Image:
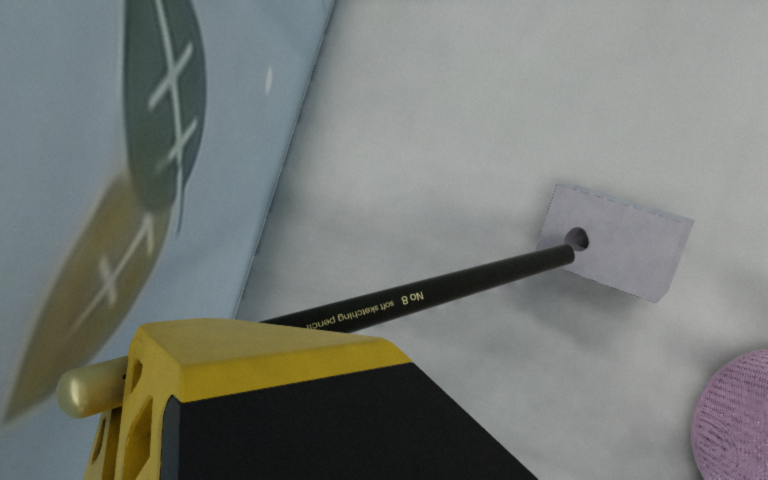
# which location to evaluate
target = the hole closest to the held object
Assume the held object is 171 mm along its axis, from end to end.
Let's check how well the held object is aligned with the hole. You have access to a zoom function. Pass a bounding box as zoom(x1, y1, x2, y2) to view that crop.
zoom(510, 190, 640, 320)
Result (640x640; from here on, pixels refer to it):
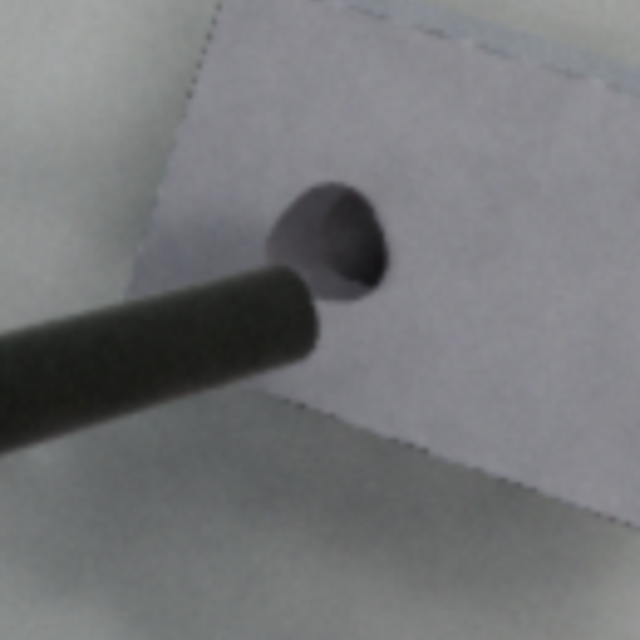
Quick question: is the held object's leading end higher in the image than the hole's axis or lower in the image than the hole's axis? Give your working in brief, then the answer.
Leading end at (271, 316), hole at (328, 245)
Gap along the axis ≈ 28.9 mm
Pushed straight in, it lands at (368, 289)
Its miss has a component of 42.7 px toward the bottom of the picture
Scale that way ≈ 12.89 px/mm
Offset = 42.7 / 12.89 = 3.3 mm
Answer: Lower
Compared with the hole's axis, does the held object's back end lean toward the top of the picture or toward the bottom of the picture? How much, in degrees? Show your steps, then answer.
Leading end at (271, 316)
30 mm back along its center line: (66, 375)
If it were straight, that would be at (144, 352)
The difference has a component of 27.7 px toward the bottom of the picture
At about 16.07 px/mm, that's 27.7 / 16.07 = 1.7 mm
Its back end leans asin(1.7 / 30) = 3° that way, so its leading end points toward the top of the picture
Answer: 3 deg down
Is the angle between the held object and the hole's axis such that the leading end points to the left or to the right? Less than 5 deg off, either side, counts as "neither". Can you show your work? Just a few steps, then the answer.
Leading end at (271, 316)
30 mm back along its center line: (66, 375)
If it were straight, that would be at (144, 352)
The difference has a component of 79.5 px to the left
At about 15.81 px/mm, that's 79.5 / 15.81 = 5.0 mm
Its back end leans asin(5.0 / 30) = 10° that way, so its leading end points to the right
Answer: Right
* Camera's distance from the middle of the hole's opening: 26.2 cm
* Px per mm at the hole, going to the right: 13.0
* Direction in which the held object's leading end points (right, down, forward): [0.64, -0.11, 0.76]
